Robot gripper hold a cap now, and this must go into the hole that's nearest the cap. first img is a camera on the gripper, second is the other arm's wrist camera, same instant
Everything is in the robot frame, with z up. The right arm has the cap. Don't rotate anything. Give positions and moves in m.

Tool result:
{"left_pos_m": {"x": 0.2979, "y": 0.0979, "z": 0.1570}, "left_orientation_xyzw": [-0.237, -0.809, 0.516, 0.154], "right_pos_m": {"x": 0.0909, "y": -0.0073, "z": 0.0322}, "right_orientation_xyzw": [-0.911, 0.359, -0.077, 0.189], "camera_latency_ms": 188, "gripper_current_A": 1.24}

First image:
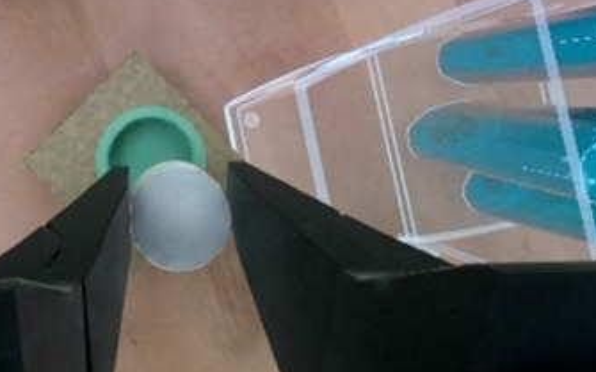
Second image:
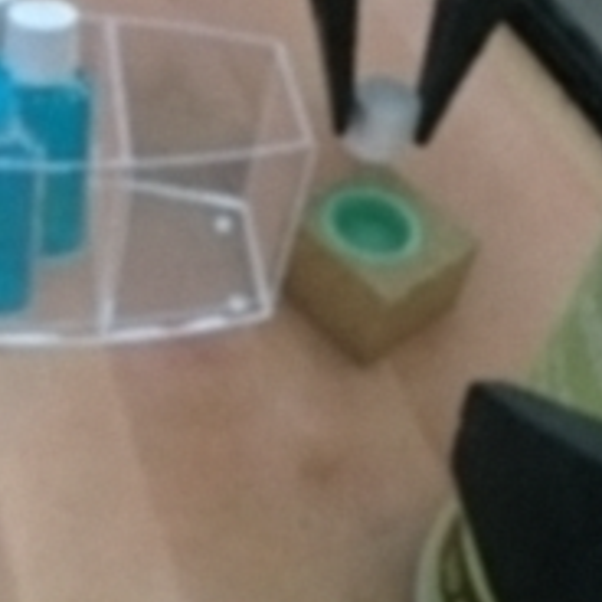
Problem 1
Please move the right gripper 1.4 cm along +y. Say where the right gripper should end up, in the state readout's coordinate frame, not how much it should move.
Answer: {"x": 0.0909, "y": 0.0067, "z": 0.0322}
